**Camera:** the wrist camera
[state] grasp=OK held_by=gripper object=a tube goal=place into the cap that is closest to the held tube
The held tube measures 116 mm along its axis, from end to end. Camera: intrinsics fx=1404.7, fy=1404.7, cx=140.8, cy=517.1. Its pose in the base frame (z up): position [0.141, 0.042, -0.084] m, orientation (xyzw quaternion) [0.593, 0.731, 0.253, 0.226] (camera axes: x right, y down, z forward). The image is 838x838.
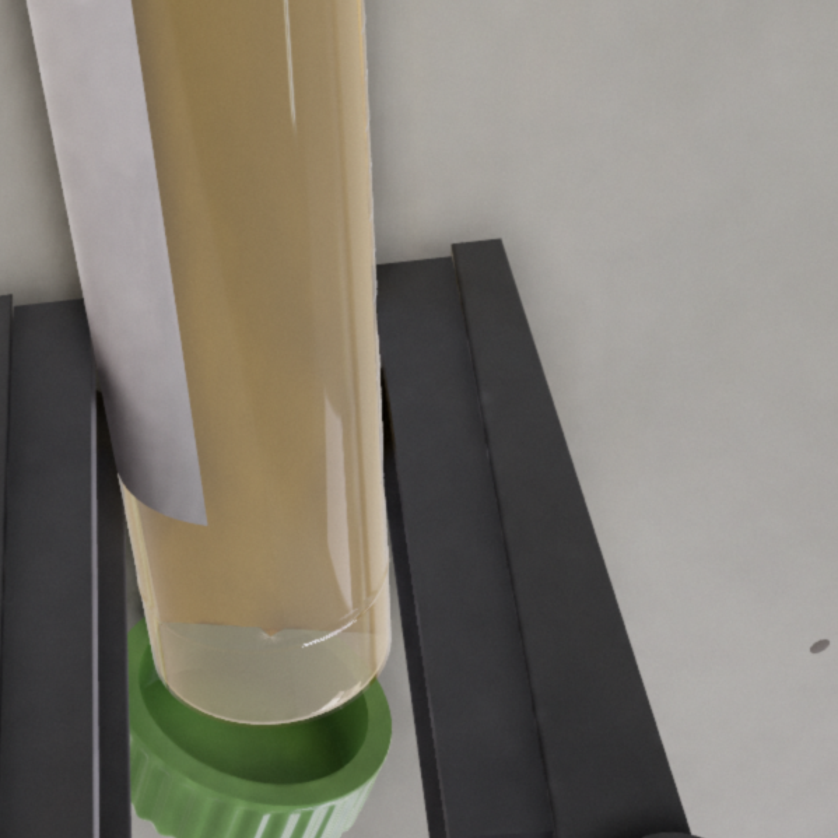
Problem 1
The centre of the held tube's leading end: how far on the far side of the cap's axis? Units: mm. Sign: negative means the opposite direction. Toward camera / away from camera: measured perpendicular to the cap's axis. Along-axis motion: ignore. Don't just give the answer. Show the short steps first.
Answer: Leading end at (270, 638), cap at (254, 693)
Gap along the axis ≈ 9.3 mm
Pushed straight in, it lands at (250, 694)
Its miss has a component of 2.5 px towards the camera
Scale that way ≈ 5.77 px/mm
Offset = 2.5 / 5.77 = 0.4 mm
Final answer: -0.4
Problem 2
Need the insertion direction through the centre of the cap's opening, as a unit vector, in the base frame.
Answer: [1.00, 0.00, 0.02]
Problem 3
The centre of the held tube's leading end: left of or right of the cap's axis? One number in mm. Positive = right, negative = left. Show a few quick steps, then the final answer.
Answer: Leading end at (270, 638), cap at (254, 693)
Gap along the axis ≈ 9.3 mm
Pushed straight in, it lands at (250, 694)
Its miss has a component of 2.4 px left
Scale that way ≈ 8.43 px/mm
Offset = 2.4 / 8.43 = 0.3 mm
Final answer: -0.3
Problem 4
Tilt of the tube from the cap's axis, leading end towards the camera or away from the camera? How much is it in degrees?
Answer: 7° away
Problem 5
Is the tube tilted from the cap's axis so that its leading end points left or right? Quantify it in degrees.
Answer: 18° right
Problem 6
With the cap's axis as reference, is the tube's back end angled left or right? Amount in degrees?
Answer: 18° left
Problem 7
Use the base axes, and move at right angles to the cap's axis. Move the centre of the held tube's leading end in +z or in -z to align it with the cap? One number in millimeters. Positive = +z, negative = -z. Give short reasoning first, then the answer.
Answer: Move right ≈ 0.3 mm, along [-0.01, 0.96, 0.27]
Move away from the camera ≈ 0.4 mm, along [0.02, 0.27, -0.96]
z: 0.3 × 0.27 + 0.4 × -0.96 = -0.3 mm
Final answer: -0.3
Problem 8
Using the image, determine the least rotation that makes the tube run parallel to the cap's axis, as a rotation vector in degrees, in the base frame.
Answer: [0, -2, -19]
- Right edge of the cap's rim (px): (367, 734)
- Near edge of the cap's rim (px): (224, 775)
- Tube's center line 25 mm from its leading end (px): (250, 469)
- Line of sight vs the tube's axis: 45°
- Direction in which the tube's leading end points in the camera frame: [0.14, 0.76, 0.63]
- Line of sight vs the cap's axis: 47°
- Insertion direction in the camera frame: [-0.20, 0.77, 0.61]
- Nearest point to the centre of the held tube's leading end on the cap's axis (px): (273, 637)
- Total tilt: 20°
